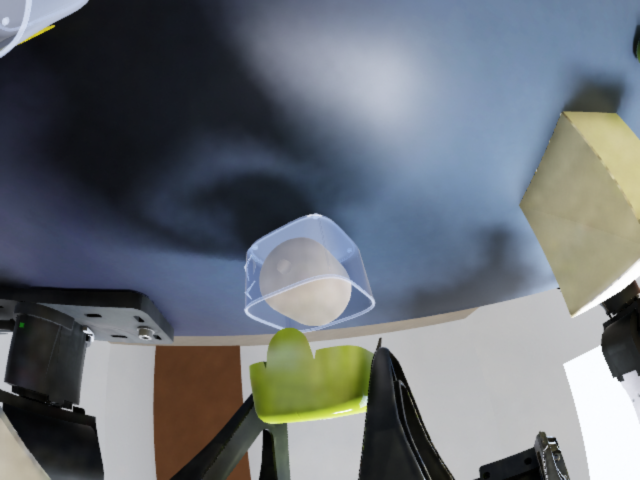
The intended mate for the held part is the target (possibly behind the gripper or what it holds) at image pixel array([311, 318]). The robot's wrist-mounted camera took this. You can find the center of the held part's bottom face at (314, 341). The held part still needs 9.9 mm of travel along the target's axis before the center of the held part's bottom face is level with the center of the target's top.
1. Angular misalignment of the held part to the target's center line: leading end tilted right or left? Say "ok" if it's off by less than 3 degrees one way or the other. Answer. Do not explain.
ok
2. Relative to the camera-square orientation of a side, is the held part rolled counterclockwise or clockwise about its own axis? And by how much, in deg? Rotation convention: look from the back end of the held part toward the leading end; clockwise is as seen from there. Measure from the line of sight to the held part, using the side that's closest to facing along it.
Counterclockwise, 23.1 degrees
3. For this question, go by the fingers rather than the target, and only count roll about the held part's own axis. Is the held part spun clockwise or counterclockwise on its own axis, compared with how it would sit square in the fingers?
Clockwise
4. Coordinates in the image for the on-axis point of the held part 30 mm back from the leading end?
(325, 416)
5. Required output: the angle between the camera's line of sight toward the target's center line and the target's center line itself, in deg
69.0 degrees
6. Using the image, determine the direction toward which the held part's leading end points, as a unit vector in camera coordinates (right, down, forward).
[-0.14, -0.81, 0.58]
